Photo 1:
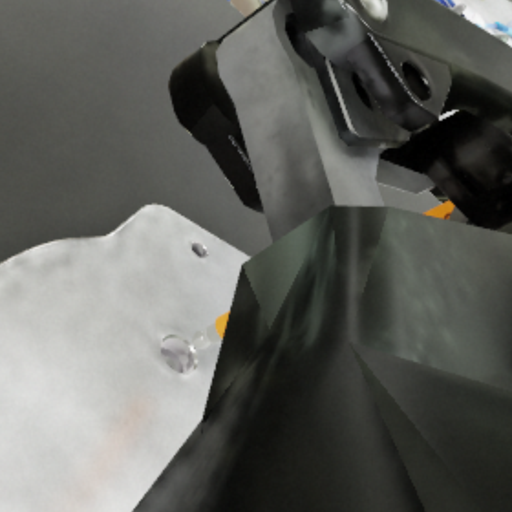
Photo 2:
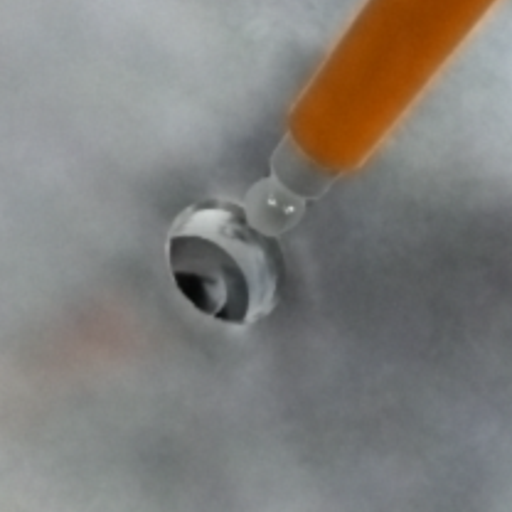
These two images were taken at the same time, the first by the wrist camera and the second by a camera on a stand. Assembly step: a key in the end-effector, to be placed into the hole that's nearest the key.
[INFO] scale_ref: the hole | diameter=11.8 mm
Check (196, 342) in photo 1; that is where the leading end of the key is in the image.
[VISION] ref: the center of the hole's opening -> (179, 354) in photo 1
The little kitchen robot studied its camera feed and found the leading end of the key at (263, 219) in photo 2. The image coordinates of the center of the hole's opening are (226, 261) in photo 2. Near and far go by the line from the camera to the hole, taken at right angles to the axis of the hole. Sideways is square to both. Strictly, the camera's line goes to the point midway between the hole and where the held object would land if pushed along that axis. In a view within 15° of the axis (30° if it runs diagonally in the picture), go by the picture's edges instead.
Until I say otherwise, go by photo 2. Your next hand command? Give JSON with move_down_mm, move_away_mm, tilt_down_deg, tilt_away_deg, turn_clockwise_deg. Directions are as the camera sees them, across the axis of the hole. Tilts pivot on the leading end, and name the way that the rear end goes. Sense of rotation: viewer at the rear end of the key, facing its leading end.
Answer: {"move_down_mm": 0.6, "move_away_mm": -0.4, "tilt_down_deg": 8, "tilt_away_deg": -9, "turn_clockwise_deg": 0}
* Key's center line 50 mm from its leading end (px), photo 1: (330, 276)
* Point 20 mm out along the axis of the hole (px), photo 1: (219, 318)
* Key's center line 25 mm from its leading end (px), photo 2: (418, 16)
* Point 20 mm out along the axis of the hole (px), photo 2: (335, 162)
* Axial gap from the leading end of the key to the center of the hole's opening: 0.8 cm
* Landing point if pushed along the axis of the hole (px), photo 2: (225, 254)
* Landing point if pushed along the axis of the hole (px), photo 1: (181, 355)
